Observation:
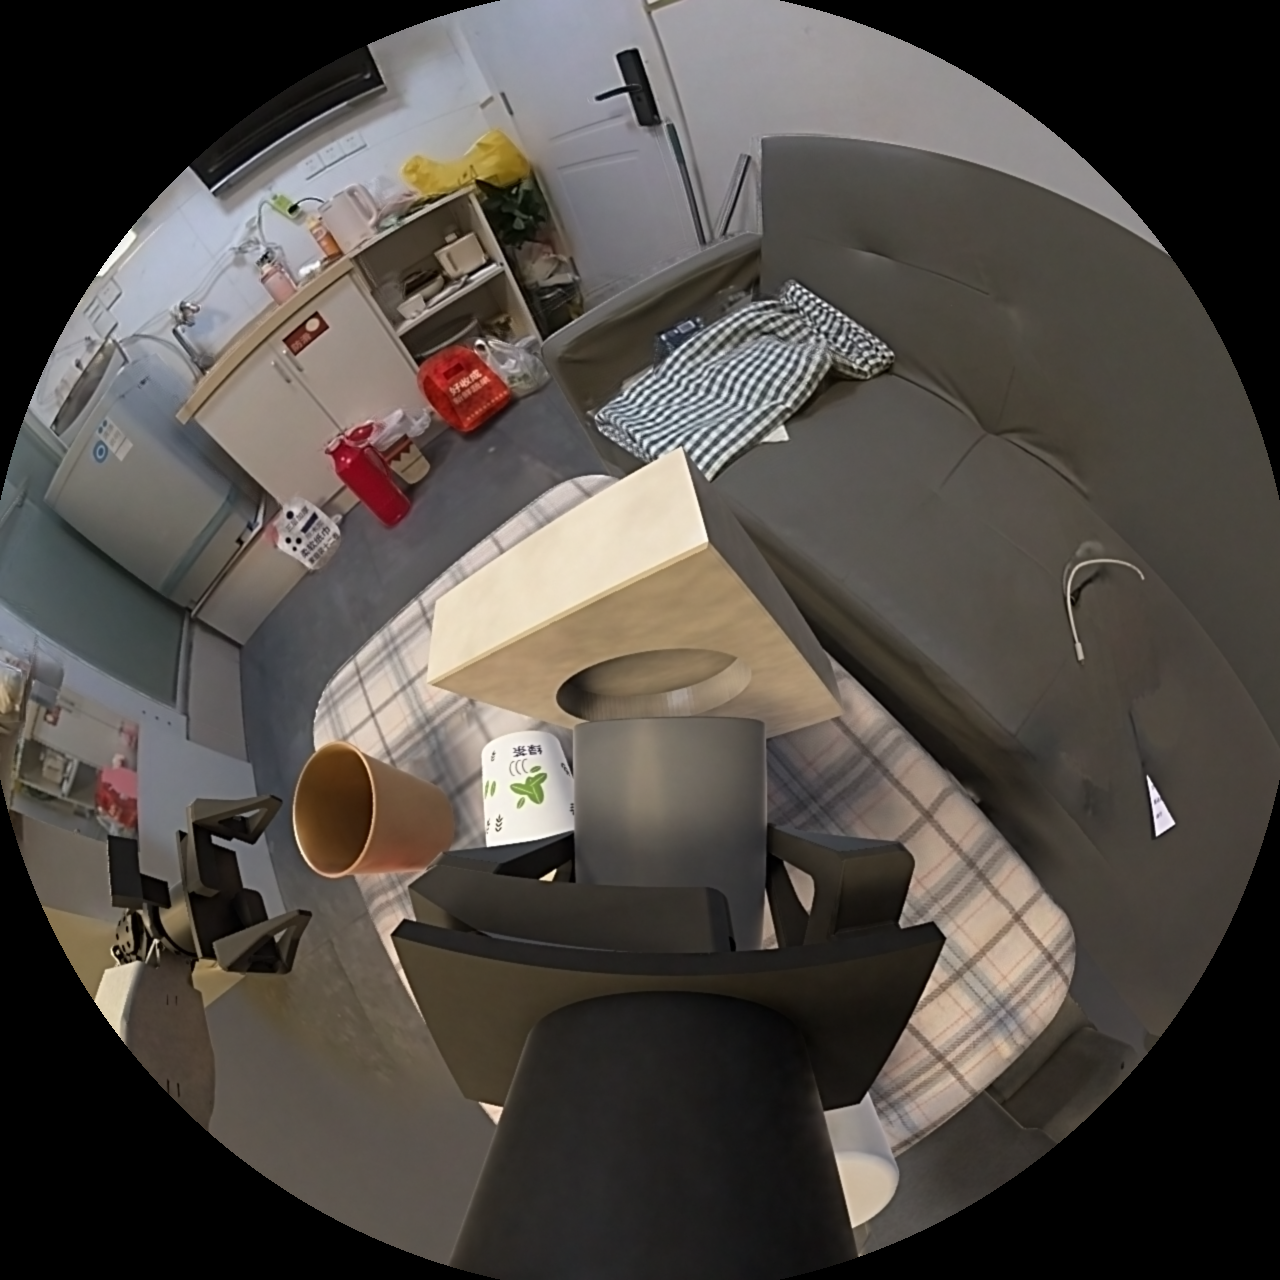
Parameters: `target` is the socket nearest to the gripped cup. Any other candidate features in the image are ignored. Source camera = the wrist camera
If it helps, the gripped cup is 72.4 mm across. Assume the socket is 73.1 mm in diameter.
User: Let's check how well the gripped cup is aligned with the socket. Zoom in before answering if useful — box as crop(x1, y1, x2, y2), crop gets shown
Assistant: crop(400, 570, 830, 1000)
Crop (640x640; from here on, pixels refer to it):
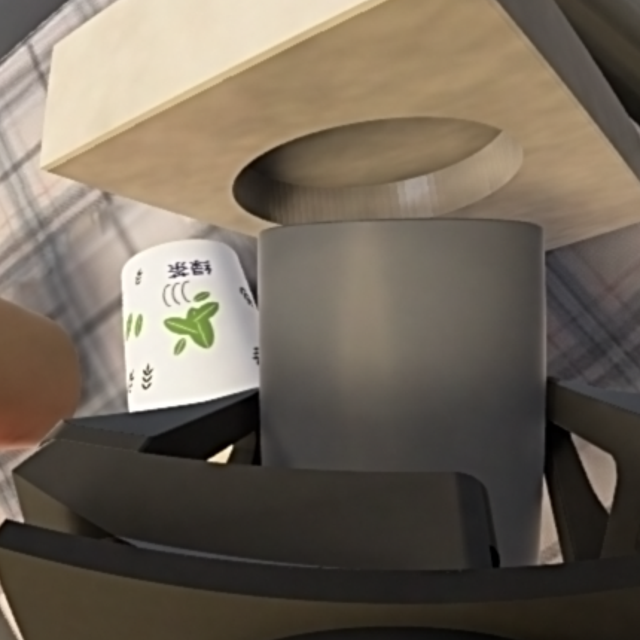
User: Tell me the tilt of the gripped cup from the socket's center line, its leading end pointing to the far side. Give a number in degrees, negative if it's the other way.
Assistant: -11
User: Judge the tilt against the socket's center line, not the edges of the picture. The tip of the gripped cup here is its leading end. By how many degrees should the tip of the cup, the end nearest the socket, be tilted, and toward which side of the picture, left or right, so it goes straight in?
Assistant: 7° to the left
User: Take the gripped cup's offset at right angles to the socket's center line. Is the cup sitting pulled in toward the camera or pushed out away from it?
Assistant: Pushed out away from the camera, 8.0 mm.
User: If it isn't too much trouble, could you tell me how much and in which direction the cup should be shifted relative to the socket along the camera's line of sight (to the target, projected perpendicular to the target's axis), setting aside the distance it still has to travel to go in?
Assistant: 8.0 mm toward the camera
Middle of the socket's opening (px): [379, 184]
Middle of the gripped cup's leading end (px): [400, 234]
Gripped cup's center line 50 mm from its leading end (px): [402, 428]
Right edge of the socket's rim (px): [521, 162]
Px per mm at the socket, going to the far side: 1.4
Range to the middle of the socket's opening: 16.9 cm
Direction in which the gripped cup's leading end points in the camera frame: [-0.01, -0.96, 0.29]
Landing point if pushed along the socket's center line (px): [394, 192]
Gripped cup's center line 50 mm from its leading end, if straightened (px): [428, 430]
